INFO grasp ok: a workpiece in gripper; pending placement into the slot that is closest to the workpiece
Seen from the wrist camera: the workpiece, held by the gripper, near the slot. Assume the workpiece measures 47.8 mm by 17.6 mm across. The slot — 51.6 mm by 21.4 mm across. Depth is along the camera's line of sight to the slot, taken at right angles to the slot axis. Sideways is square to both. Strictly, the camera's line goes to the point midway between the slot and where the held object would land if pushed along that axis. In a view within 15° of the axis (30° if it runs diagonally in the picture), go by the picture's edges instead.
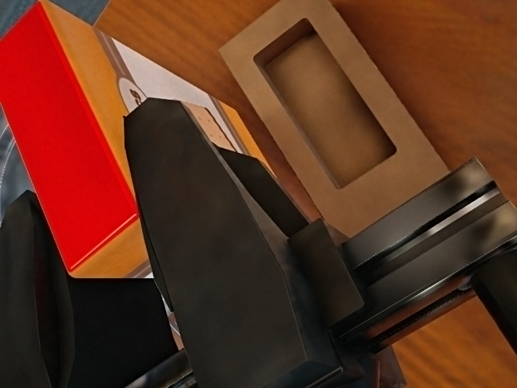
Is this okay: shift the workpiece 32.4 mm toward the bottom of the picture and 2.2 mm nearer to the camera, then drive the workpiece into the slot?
Not yet. That move goes the wrong way. Tilt the workpiece's back end 9° nearer to the camera, pivoting on its leading end. Shift the workpiece 32.4 mm toward the top of the picture and 2.2 mm nearer to the camera. Then guide it straight in.
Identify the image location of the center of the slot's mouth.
(321, 102)
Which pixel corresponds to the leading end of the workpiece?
(251, 191)
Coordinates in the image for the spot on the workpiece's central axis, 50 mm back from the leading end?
(140, 155)
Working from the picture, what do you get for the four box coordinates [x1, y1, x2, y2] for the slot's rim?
[251, 15, 398, 191]
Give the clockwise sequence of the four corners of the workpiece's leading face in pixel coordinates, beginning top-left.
(193, 144), (236, 109), (319, 244), (267, 280)
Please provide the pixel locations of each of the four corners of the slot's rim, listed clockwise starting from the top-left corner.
(251, 57), (305, 15), (398, 151), (337, 191)
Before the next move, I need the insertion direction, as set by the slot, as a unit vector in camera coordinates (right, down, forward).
[0.33, 0.04, 0.94]
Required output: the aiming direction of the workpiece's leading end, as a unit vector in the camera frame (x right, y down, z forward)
[0.44, 0.14, 0.89]
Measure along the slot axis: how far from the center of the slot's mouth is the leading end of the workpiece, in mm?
17.0 mm
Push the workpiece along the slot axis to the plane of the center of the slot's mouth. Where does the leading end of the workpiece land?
(269, 193)
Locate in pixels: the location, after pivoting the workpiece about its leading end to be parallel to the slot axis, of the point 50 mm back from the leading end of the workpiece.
(165, 178)
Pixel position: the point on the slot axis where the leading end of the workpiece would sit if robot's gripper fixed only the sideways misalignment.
(308, 89)
